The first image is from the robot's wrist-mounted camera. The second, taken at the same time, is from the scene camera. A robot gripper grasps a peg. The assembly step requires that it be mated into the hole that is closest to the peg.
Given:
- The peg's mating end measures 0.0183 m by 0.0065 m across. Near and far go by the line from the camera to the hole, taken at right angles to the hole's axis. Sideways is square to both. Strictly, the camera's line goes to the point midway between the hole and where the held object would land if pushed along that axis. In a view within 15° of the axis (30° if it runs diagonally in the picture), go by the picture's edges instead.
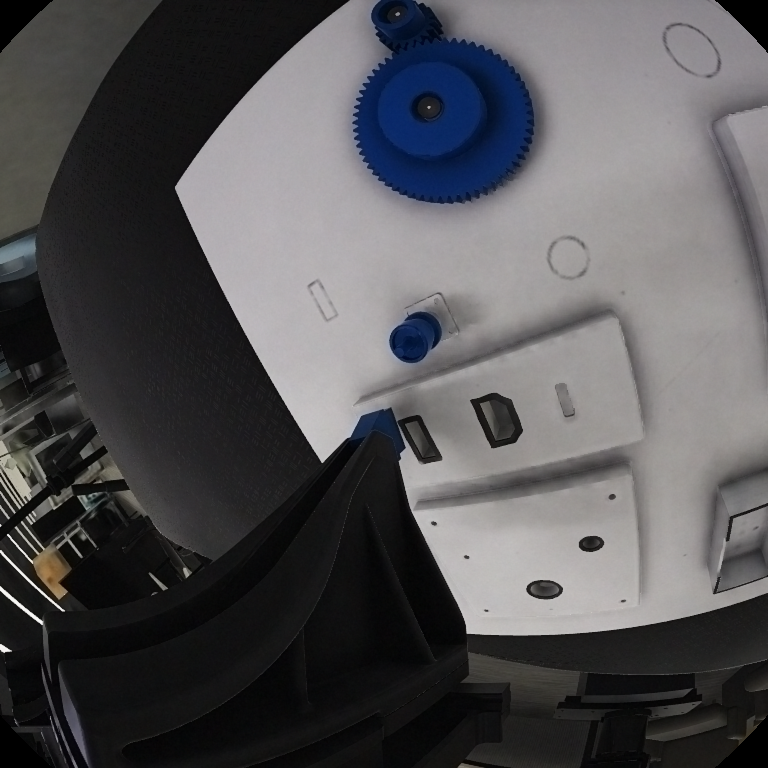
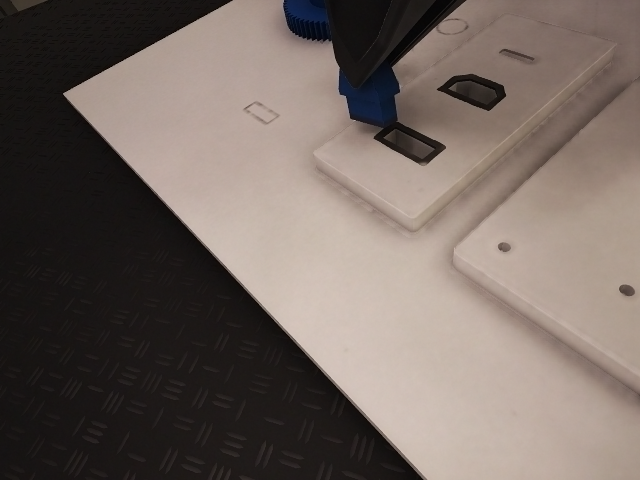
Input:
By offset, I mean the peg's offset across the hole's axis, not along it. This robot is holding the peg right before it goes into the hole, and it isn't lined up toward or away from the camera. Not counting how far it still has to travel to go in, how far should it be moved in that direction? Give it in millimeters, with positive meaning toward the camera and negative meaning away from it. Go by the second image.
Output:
+5 mm
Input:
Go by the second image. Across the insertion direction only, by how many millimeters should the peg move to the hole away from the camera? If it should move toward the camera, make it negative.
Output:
-5 mm
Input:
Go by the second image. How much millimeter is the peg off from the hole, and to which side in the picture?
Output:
12 mm to the left
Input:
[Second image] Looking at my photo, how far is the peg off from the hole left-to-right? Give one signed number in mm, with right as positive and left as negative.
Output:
-12 mm
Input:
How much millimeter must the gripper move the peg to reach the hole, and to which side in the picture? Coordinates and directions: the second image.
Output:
12 mm to the right
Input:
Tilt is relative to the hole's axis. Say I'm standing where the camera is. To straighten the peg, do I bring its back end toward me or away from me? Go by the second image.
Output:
Toward
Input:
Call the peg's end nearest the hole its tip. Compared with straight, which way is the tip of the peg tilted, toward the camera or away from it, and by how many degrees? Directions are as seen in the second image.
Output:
Toward the camera, 15°
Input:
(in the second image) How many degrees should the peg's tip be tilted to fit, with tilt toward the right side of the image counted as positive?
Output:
-4°
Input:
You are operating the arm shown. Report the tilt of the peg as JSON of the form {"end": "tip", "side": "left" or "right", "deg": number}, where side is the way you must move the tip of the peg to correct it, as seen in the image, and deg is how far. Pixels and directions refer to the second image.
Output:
{"end": "tip", "side": "left", "deg": 4}
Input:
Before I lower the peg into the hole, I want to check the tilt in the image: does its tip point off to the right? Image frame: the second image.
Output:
Yes
